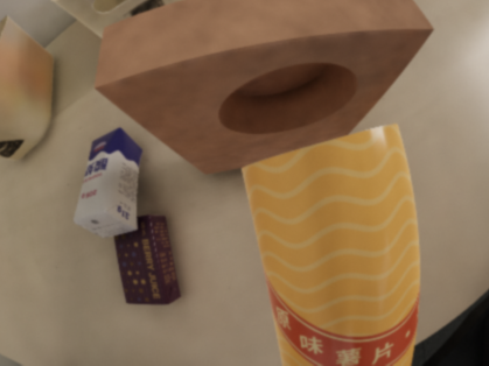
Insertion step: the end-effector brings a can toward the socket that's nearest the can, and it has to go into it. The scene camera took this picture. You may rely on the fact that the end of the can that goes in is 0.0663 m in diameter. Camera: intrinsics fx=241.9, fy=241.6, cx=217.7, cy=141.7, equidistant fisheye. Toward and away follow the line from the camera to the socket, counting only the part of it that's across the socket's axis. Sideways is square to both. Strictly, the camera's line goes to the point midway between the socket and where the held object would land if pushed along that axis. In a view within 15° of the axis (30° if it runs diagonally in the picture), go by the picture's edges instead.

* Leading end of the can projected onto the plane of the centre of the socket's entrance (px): (304, 96)
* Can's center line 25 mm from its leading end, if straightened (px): (333, 209)

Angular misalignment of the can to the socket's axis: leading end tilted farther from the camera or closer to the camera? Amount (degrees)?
9° closer

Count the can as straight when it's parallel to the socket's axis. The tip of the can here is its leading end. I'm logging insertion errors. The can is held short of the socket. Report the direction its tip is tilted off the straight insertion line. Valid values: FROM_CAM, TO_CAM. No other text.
TO_CAM
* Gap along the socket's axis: 24.2 mm

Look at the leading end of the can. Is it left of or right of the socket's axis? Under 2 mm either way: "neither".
Right

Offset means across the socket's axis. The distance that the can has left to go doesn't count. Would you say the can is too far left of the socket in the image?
No
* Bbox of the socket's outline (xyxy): [218, 62, 357, 133]
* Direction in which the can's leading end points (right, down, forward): [-0.21, -0.96, 0.18]
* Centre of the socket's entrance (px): (290, 106)
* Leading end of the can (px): (320, 148)

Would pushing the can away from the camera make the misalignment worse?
No

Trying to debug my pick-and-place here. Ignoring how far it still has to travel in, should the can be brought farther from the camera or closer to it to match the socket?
Farther
